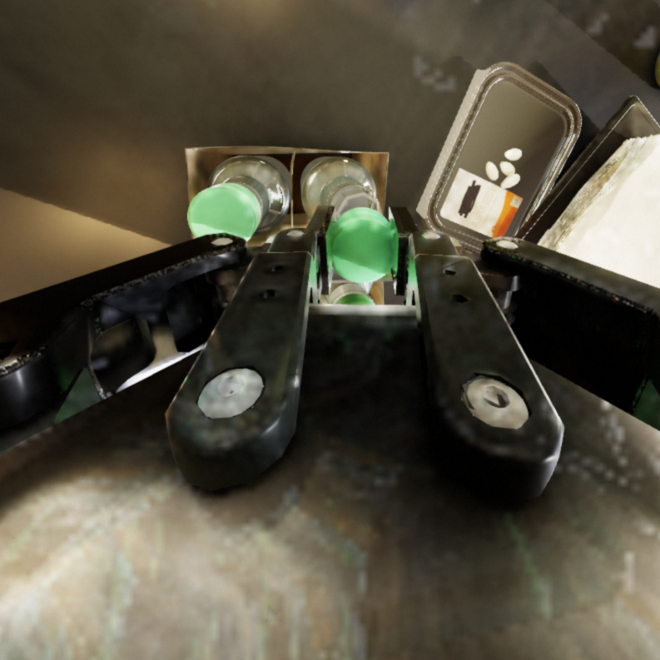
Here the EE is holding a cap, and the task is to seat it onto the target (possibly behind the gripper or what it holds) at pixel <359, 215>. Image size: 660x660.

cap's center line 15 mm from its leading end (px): (362, 250)
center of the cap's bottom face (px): (361, 236)
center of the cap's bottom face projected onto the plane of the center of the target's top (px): (359, 233)
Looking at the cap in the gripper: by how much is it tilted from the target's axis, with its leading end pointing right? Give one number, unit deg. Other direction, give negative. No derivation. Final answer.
11
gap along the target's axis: 5.2 mm
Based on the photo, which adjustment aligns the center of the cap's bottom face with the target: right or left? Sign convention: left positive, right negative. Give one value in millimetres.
-0.2
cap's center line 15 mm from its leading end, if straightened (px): (369, 246)
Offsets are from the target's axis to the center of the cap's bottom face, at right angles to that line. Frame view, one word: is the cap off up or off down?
down
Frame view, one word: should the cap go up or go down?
up
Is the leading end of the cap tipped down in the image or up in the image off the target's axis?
up
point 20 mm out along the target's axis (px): (370, 226)
